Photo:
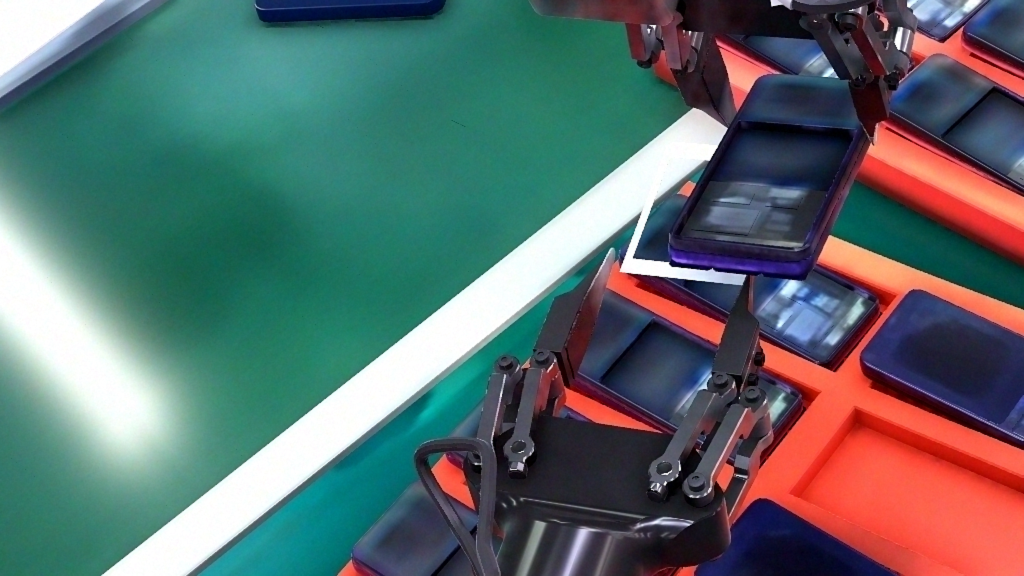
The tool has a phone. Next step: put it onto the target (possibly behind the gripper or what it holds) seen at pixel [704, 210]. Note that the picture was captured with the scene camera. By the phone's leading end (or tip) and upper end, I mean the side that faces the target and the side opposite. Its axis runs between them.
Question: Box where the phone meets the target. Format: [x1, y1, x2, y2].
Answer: [474, 0, 1024, 550]
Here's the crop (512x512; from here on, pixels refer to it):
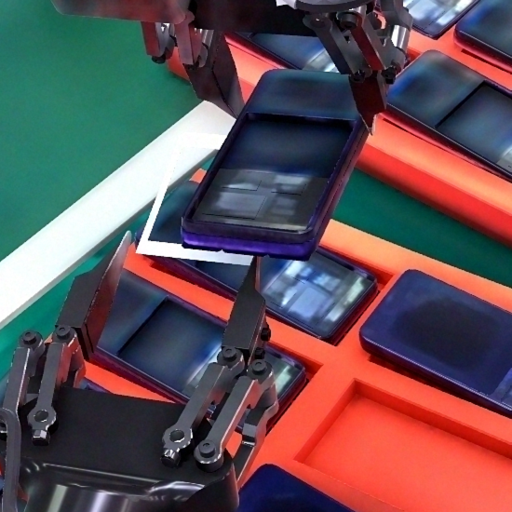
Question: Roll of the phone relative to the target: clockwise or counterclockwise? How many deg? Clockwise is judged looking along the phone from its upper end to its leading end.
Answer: clockwise, 1°
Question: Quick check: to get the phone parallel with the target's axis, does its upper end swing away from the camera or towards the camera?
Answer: towards
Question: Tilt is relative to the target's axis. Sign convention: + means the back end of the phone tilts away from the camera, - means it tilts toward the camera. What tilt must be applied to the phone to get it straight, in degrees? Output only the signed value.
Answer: -13
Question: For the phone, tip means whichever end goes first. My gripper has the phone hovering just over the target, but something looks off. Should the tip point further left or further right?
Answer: Further right.
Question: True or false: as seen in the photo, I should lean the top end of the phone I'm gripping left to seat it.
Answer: True
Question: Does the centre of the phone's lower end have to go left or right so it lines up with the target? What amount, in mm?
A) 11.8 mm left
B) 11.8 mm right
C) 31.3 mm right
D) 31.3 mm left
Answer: D
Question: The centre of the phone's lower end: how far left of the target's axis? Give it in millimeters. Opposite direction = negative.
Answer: -31.3
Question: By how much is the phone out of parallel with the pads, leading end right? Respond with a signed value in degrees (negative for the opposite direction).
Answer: 0
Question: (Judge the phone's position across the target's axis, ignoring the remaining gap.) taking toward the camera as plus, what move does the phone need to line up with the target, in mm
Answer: -7.6 mm
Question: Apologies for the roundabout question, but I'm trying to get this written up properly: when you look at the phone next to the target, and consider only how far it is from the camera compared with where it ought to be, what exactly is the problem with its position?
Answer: It's too close to the camera
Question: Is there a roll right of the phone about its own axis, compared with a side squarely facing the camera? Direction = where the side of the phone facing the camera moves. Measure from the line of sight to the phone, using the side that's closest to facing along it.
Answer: no
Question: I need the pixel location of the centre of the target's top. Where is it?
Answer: (214, 196)
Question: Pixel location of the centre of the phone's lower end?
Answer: (287, 170)
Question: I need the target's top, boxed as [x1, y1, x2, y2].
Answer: [134, 131, 291, 265]
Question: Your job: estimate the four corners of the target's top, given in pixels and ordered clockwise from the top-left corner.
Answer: (180, 131), (291, 140), (251, 265), (134, 253)
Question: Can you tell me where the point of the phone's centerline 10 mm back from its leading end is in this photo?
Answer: (286, 149)
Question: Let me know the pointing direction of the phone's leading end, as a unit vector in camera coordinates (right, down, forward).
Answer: [0.13, 0.82, 0.55]
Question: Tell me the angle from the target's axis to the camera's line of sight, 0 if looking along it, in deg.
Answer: 45°
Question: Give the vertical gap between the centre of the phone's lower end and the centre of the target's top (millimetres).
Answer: 15.6 mm
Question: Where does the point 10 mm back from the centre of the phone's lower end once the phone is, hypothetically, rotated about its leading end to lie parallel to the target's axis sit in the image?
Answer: (285, 152)
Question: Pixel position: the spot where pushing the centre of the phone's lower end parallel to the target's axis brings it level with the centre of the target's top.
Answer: (291, 197)
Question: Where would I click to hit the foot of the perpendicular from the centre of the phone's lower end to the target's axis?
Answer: (209, 169)
